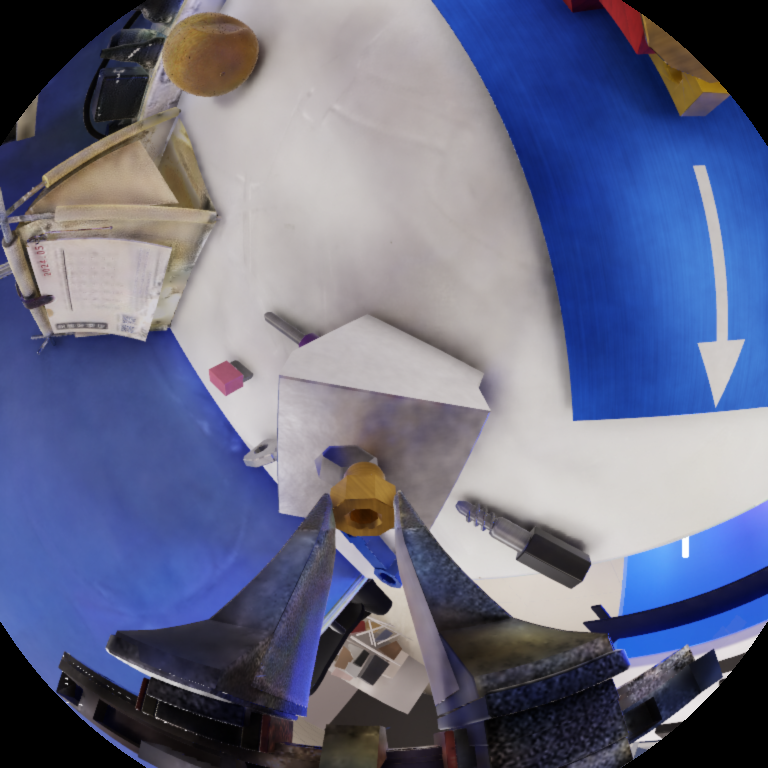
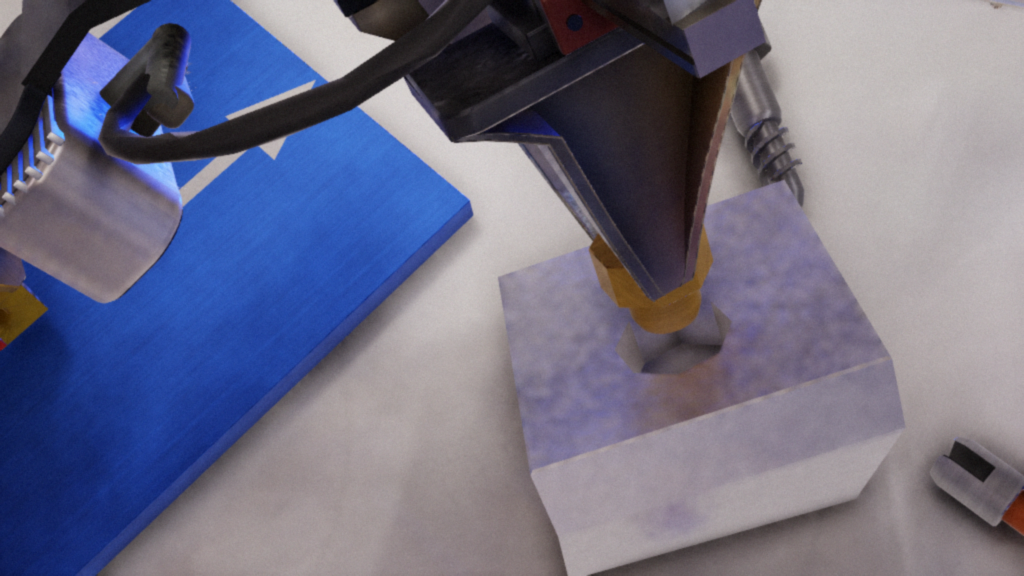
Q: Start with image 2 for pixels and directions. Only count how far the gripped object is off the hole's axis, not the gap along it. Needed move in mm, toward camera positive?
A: 7.1 mm
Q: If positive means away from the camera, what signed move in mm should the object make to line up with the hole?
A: -7.1 mm
